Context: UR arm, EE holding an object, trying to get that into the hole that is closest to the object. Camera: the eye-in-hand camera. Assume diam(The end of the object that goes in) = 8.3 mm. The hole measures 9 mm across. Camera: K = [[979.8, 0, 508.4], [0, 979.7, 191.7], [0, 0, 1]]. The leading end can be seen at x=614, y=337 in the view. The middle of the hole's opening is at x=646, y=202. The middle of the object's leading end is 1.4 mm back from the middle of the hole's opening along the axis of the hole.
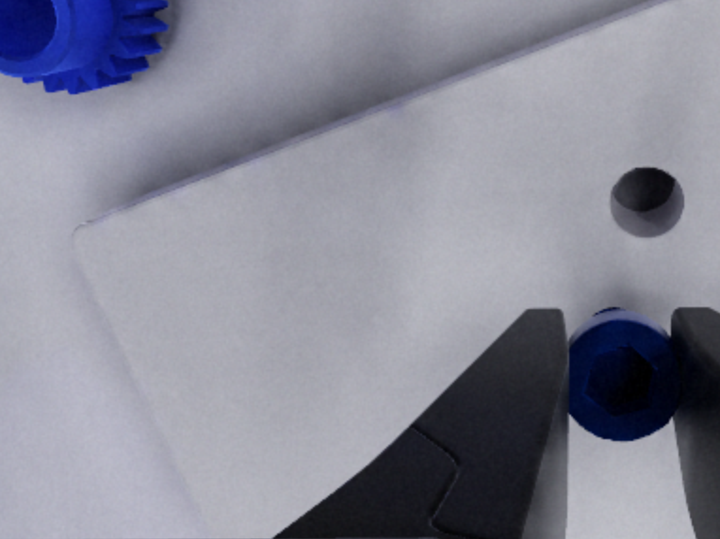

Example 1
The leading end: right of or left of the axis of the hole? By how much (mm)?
left, 6.1 mm

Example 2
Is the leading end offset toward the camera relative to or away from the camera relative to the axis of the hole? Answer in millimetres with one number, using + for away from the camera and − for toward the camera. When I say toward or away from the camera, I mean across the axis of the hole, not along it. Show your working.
Leading end at x=614, y=337, hole at x=646, y=202
Gap along the axis ≈ 1.4 mm
Pushed straight in, it lands at x=614, y=334
Its miss has a component of 127.4 px away from the camera
Scale that way ≈ 7.36 px/mm
Offset = 127.4 / 7.36 = 17.3 mm
Answer: 17.3

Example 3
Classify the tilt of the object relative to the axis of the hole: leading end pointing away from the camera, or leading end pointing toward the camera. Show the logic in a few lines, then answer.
If it were straight, the object would be seen about 21° from end-on
It's seen about 9° from end-on
Its rear end leans 21 - 9 = 12° toward the camera, so its leading end points away from the camera
Answer: away

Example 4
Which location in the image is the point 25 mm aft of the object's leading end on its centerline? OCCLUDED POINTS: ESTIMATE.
x=622, y=376

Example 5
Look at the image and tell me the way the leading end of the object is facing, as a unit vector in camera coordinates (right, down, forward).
[0.07, -0.01, 1.00]
